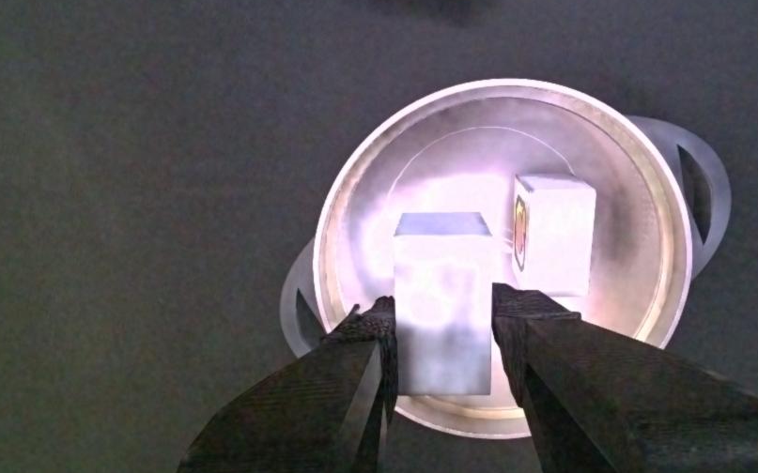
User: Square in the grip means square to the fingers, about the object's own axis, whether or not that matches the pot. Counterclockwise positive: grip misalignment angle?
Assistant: -3°
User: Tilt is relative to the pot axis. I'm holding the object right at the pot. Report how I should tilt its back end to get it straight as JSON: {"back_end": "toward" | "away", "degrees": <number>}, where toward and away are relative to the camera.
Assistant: {"back_end": "away", "degrees": 4}
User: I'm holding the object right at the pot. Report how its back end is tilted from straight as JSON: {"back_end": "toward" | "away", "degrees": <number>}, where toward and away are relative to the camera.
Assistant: {"back_end": "toward", "degrees": 4}
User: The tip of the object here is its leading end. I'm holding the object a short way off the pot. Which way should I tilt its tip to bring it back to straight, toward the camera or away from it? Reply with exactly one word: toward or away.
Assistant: toward
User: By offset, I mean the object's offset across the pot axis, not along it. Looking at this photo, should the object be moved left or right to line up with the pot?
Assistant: It should be moved right.
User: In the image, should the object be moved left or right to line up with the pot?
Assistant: Right
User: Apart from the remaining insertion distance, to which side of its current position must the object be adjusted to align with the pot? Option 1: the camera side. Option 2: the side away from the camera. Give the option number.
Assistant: 2
